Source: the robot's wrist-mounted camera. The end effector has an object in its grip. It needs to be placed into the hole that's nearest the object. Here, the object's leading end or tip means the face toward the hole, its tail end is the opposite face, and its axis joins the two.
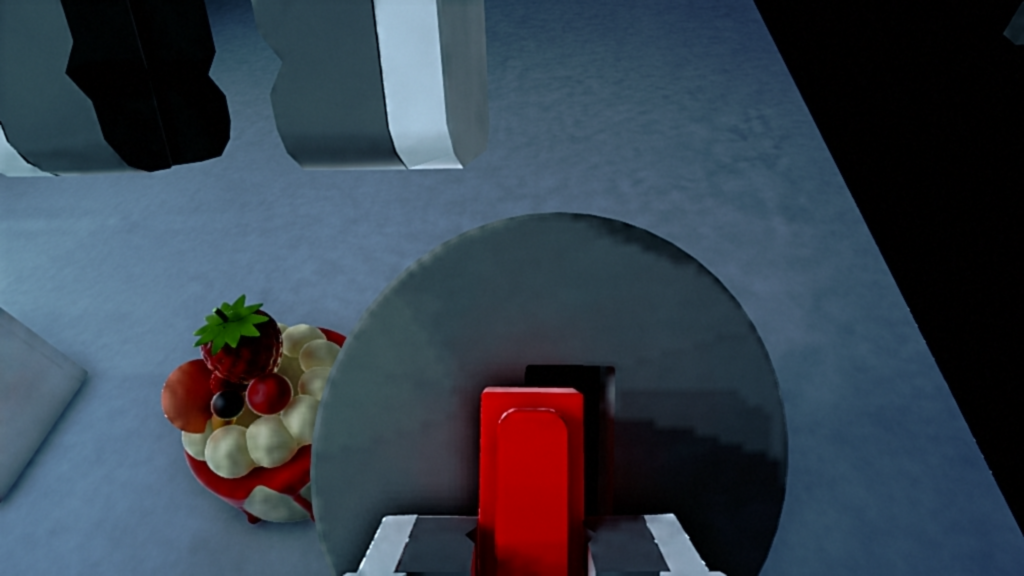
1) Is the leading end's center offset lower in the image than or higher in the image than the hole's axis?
lower
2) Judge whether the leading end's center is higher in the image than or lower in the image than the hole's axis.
lower
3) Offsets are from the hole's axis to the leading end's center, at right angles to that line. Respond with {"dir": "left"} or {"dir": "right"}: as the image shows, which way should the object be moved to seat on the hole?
{"dir": "right"}
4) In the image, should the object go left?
No
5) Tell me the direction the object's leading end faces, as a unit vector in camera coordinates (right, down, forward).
[0.00, 0.13, 0.99]
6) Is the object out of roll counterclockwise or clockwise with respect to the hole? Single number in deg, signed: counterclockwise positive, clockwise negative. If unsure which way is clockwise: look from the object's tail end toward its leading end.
1
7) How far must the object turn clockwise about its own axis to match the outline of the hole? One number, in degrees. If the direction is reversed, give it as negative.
1
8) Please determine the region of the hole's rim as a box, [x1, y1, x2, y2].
[520, 364, 615, 551]
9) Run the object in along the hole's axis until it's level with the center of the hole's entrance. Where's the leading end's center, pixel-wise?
x=526, y=477
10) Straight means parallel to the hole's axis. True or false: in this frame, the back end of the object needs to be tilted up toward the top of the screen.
False
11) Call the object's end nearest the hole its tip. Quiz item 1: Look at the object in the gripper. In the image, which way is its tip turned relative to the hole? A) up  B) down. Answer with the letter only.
B
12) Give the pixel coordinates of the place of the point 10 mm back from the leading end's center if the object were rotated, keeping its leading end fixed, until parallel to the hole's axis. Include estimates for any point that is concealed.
x=542, y=501
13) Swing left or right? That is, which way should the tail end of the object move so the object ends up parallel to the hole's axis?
right
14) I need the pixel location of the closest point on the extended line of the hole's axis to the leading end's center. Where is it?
x=573, y=460
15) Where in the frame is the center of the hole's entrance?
x=568, y=456
